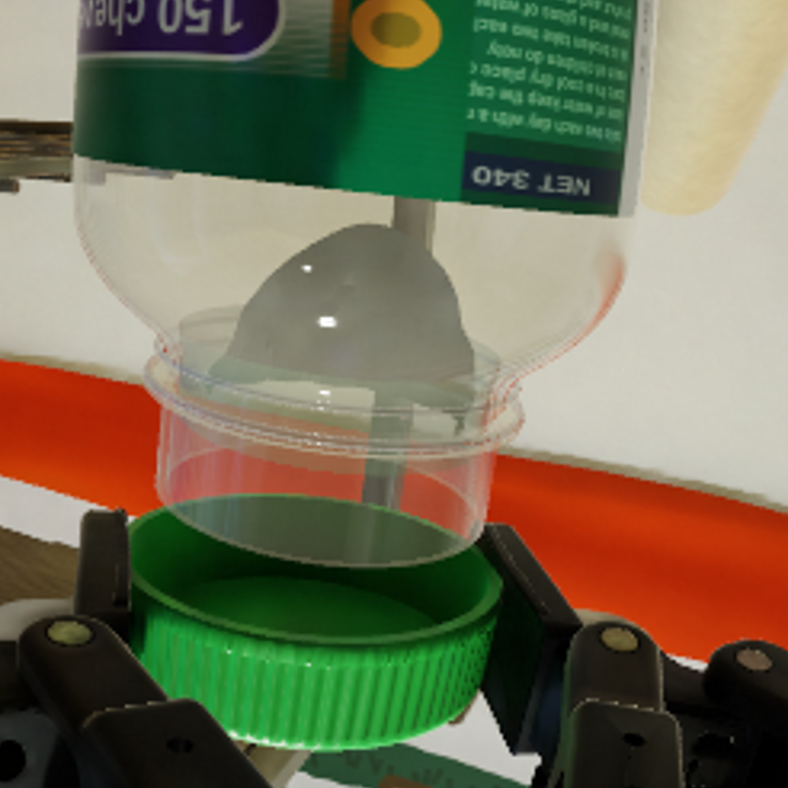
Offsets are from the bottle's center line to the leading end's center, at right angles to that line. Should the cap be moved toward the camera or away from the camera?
away from the camera
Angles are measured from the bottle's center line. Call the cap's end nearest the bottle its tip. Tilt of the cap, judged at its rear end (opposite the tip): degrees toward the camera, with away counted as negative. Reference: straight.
3°
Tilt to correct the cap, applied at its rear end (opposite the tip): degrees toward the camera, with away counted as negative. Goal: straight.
-3°
